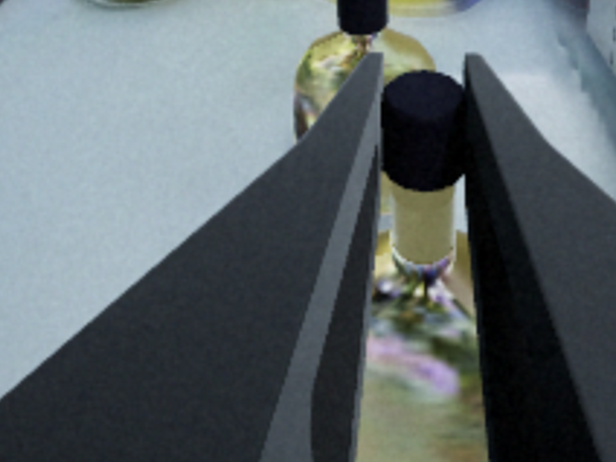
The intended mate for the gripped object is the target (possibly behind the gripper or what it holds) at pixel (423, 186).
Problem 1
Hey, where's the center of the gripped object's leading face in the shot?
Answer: [424, 162]
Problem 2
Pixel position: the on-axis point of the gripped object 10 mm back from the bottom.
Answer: [424, 112]
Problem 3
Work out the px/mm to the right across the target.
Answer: 5.6
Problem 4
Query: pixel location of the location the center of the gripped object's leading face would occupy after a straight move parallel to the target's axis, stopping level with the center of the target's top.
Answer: [424, 188]
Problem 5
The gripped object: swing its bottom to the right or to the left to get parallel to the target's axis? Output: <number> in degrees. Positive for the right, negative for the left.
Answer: 1.0
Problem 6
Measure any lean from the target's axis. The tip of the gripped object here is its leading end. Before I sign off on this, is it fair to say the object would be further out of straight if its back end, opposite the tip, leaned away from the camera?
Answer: Yes
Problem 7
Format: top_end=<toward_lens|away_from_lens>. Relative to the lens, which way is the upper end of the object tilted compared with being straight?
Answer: top_end=away_from_lens
